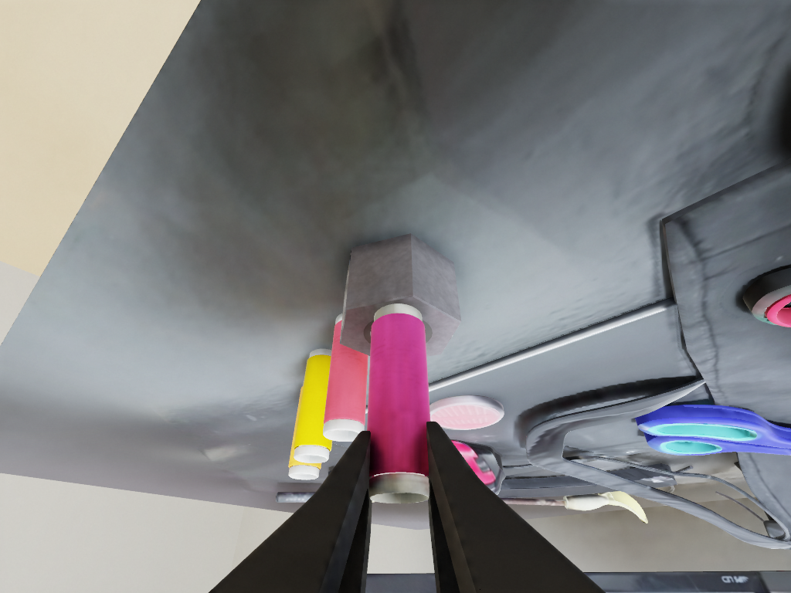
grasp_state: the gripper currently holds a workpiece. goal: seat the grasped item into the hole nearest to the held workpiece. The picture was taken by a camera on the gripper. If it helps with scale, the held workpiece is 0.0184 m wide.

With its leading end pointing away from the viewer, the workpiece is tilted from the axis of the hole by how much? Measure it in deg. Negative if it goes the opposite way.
0
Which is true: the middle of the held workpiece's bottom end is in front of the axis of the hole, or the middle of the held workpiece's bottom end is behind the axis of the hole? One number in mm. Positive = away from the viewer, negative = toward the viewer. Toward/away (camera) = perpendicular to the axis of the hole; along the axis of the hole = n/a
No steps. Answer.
-13
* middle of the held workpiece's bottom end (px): x=397, y=317
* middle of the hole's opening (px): x=397, y=334
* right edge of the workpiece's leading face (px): x=421, y=316
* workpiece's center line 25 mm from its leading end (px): x=398, y=382
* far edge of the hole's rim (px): x=397, y=348
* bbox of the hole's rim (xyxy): [370, 318, 425, 347]
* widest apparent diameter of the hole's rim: 56 px
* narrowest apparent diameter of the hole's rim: 29 px
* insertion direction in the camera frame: [0.00, -0.79, 0.61]
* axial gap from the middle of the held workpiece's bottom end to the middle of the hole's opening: 1 mm
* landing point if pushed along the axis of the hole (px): x=397, y=314
